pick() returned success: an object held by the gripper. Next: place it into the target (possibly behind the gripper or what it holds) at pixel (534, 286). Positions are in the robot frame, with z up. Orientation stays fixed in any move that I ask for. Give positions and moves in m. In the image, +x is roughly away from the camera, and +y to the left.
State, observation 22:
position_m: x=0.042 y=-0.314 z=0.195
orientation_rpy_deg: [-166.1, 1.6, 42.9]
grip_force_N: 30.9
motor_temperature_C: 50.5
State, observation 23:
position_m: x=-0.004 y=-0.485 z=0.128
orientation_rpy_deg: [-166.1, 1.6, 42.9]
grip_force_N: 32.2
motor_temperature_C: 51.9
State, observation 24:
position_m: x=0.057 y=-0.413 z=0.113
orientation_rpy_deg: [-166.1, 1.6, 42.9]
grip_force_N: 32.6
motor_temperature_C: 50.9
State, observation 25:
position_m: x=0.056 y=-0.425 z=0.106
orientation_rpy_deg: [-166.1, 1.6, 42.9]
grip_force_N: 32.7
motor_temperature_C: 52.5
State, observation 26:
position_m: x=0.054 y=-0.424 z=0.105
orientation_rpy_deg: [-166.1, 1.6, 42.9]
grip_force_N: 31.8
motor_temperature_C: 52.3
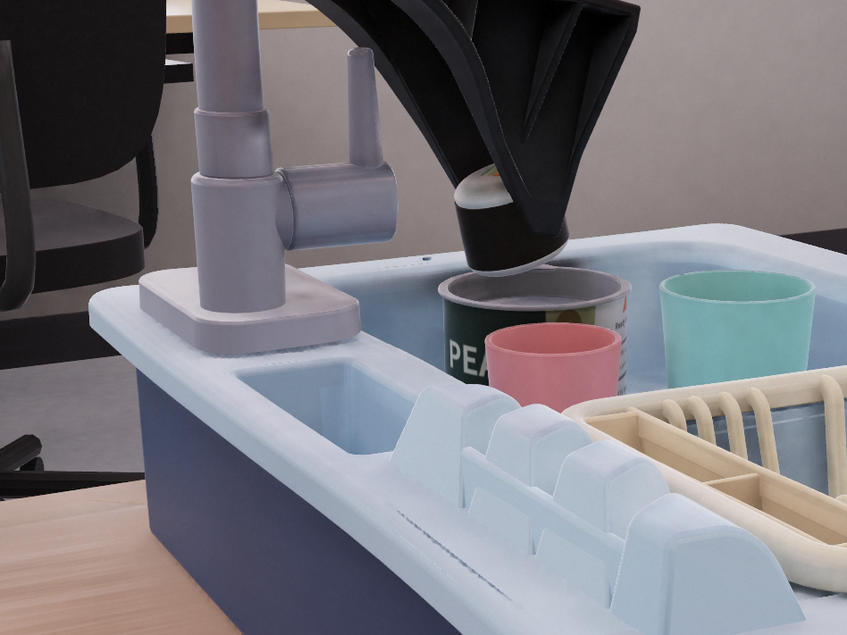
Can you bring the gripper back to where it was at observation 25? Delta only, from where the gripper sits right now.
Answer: x=0.002 y=-0.001 z=0.001
